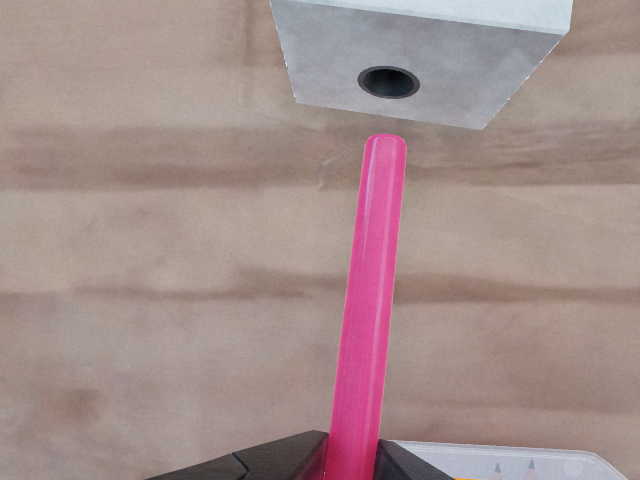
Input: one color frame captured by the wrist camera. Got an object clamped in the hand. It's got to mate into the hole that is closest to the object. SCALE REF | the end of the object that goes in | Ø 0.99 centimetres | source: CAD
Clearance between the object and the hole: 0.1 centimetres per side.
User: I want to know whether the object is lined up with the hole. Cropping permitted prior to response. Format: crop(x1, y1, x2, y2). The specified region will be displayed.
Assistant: crop(220, 0, 530, 310)
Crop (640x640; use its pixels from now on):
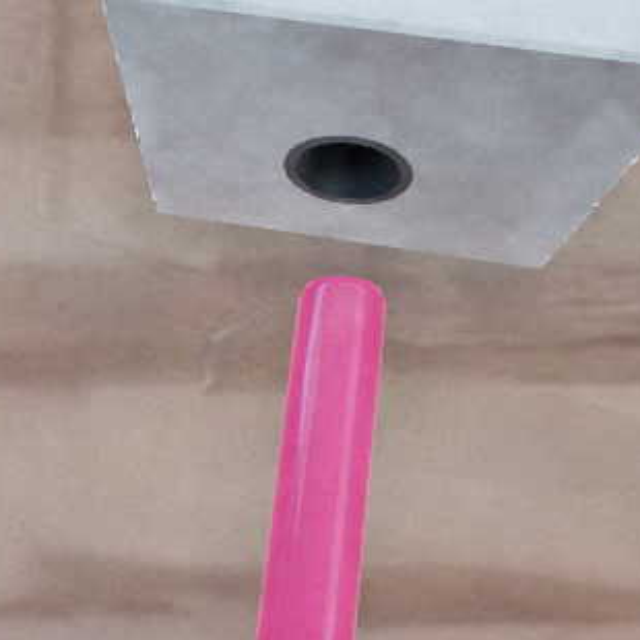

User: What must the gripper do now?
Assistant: Tilt the object's rear end 3° left, pivoting on its leading end. Shift the object 2 mm left and 1 mm away from the camera. Then guide it straight in.

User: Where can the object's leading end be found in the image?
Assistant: (343, 289)

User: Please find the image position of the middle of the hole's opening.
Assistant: (347, 172)

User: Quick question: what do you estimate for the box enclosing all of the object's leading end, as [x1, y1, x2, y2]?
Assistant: [300, 273, 387, 305]

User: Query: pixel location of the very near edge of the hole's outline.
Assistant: (351, 143)

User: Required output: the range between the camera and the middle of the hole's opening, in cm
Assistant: 10.0 cm

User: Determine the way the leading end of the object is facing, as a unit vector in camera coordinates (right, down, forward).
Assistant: [0.12, -0.99, 0.10]

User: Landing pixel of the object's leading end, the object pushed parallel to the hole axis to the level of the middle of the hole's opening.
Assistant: (364, 170)

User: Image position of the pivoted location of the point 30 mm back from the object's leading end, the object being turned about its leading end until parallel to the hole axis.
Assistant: (297, 558)

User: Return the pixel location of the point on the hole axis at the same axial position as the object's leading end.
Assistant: (326, 290)
